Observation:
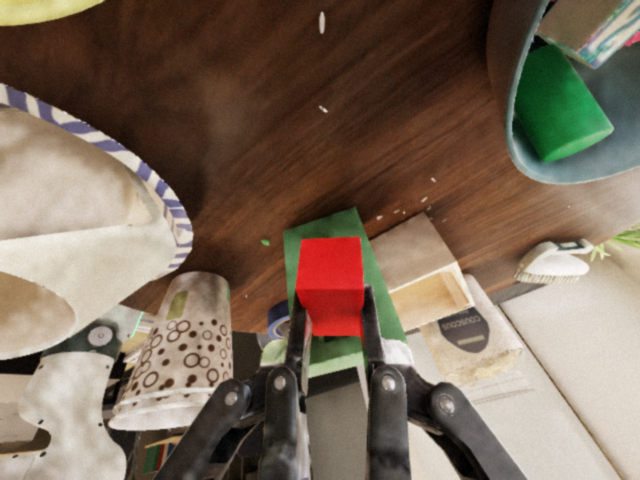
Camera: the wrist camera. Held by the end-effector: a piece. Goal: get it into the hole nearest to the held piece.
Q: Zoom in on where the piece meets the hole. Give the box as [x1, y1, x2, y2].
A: [260, 240, 430, 410]
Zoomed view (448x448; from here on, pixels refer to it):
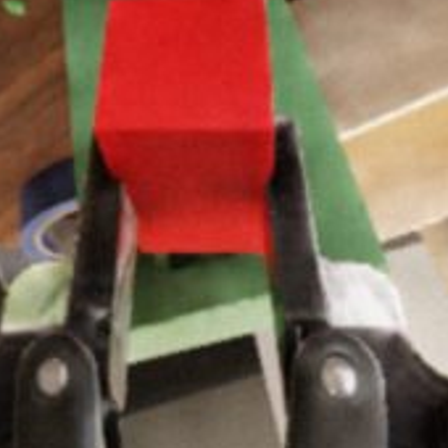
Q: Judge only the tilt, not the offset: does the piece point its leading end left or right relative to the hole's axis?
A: Left
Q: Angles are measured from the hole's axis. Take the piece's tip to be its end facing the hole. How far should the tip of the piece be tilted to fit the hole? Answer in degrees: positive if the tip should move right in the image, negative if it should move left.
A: +11°
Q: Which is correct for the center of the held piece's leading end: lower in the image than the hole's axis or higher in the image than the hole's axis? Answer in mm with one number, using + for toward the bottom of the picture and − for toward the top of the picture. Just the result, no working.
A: 4
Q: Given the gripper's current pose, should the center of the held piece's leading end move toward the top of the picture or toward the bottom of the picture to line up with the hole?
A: Up
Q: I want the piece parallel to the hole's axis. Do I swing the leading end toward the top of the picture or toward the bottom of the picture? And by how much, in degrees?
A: Up, 1 deg
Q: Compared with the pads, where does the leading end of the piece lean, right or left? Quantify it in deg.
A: 0 deg
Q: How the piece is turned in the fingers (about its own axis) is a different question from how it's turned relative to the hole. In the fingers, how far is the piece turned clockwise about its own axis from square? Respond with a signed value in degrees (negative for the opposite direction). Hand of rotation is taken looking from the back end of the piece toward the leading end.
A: 1
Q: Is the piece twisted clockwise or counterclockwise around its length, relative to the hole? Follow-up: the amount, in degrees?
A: Clockwise, 12 deg
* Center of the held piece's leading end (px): (203, 193)
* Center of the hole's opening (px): (209, 190)
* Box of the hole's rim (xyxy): [138, 115, 292, 274]
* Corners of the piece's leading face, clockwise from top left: (147, 141), (260, 139), (267, 254), (141, 253)
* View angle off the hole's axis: 25 deg
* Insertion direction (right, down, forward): [0.30, 0.59, 0.75]
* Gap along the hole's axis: 9 mm
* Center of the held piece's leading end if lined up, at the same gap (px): (200, 177)
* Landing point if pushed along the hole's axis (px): (212, 207)
